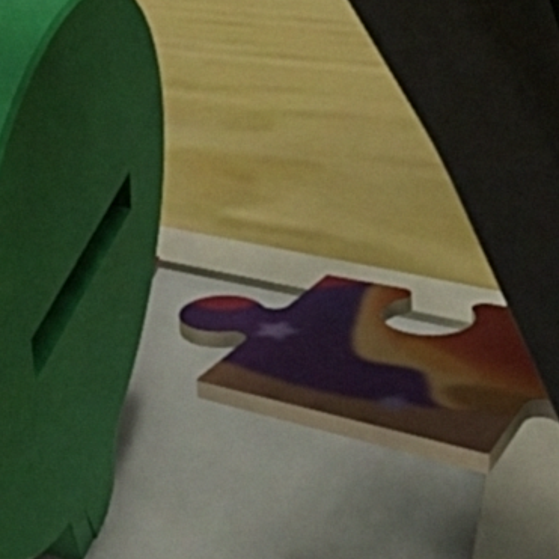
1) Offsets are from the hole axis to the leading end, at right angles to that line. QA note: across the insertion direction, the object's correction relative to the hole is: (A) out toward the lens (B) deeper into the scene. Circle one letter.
A
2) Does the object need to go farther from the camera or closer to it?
Closer to the camera, by 3 mm.
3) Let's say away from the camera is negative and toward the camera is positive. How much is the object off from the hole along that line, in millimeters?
-3 mm
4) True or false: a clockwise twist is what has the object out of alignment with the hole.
True
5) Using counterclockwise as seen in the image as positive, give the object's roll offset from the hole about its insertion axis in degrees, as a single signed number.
-12.5
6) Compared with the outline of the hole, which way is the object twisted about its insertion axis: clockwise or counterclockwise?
It's twisted clockwise.
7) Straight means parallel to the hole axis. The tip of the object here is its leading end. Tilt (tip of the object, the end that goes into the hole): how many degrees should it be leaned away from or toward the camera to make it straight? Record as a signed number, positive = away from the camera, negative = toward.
-18.9°
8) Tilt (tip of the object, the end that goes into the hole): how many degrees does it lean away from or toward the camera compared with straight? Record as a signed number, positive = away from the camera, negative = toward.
18.9°
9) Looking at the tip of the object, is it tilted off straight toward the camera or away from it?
Away
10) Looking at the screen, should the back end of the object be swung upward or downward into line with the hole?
upward
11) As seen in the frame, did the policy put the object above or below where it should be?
Below
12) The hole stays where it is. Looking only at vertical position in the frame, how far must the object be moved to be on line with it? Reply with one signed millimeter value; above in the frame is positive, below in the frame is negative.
+3 mm
